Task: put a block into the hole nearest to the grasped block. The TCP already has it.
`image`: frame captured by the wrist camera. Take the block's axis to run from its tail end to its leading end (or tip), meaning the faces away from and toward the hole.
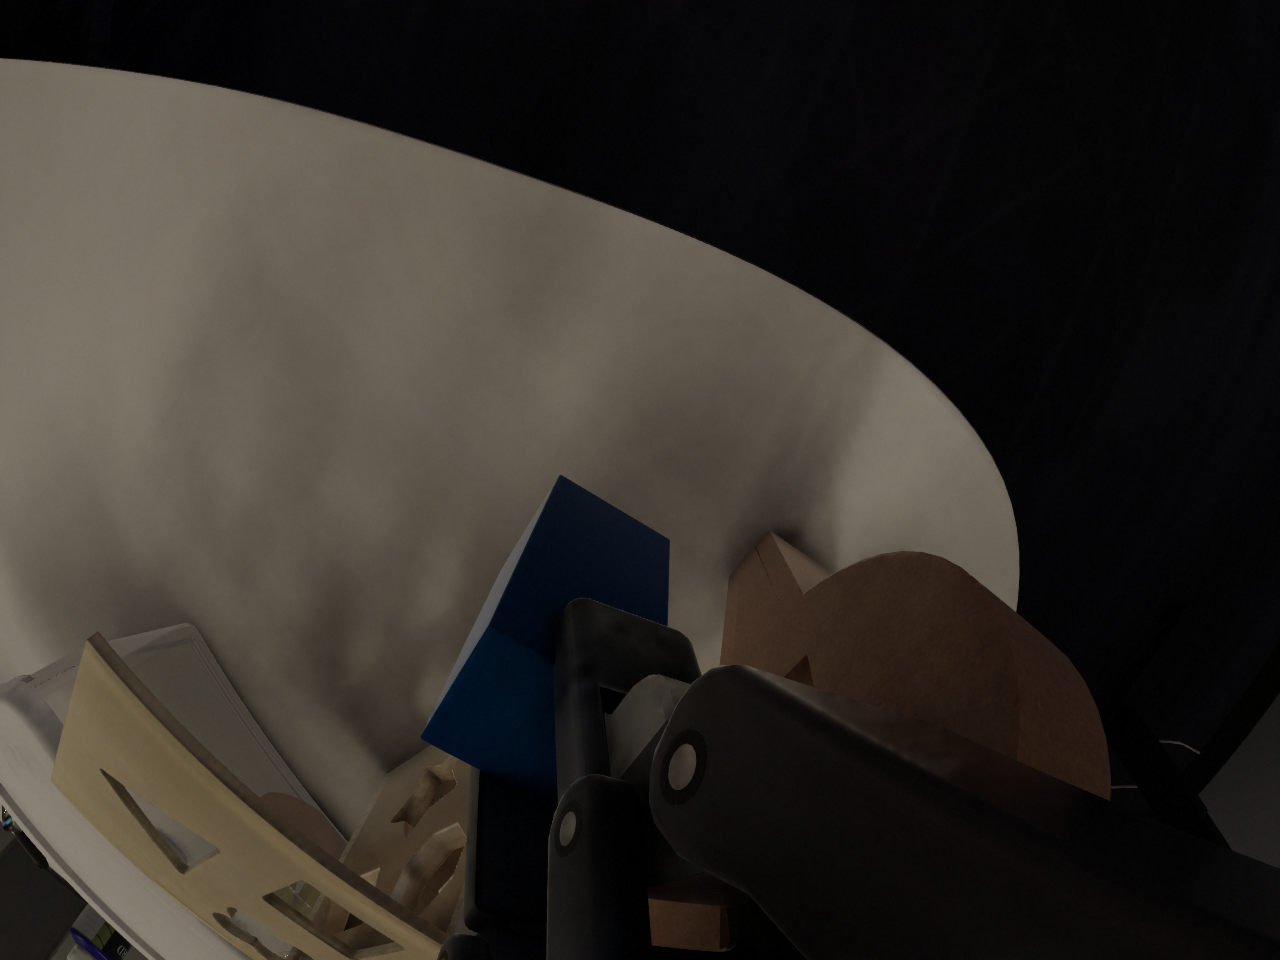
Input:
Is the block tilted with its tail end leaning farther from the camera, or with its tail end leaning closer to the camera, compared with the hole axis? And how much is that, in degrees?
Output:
1° closer
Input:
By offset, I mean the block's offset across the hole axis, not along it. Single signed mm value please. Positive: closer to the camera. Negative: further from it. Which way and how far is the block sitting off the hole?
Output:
-4.5
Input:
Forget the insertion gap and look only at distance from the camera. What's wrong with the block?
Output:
Too far from the camera.
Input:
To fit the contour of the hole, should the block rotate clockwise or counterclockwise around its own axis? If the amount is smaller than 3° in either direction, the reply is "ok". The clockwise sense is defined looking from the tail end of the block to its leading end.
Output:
ok
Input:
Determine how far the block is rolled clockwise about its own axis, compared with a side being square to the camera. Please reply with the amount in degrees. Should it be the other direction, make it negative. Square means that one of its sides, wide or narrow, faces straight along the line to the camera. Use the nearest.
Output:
+35
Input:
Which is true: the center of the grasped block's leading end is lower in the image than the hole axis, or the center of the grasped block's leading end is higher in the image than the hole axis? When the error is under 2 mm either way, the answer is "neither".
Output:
higher
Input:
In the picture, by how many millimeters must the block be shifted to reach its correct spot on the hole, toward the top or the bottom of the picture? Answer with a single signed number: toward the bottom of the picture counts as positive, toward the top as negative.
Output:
+9.6 mm
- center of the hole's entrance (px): [770, 791]
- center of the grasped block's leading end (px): [628, 661]
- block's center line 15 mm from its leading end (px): [561, 625]
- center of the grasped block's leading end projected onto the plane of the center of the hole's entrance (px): [783, 747]
